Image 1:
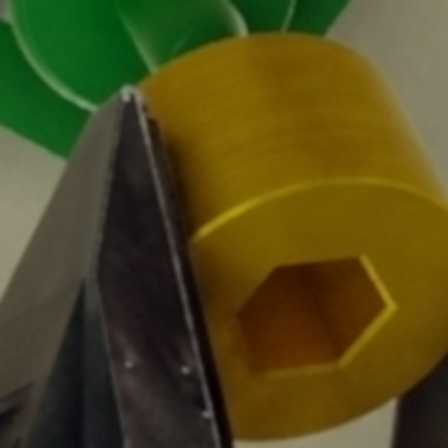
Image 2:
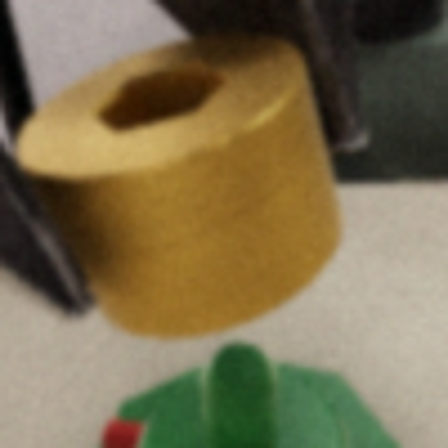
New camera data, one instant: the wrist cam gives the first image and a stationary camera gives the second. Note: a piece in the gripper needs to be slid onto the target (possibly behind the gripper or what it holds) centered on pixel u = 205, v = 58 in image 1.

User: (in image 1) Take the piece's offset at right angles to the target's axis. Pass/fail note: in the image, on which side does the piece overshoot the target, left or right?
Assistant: Left
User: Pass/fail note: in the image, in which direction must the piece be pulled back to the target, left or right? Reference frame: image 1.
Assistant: Right
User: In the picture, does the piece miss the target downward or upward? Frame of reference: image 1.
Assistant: It misses downward in the picture.
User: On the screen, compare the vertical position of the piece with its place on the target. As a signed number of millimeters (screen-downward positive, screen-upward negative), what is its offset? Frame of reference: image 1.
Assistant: +2 mm
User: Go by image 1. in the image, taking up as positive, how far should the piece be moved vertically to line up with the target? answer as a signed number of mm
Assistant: +2 mm
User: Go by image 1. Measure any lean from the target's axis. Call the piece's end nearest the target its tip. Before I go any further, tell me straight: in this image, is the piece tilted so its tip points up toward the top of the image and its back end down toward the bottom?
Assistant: Yes
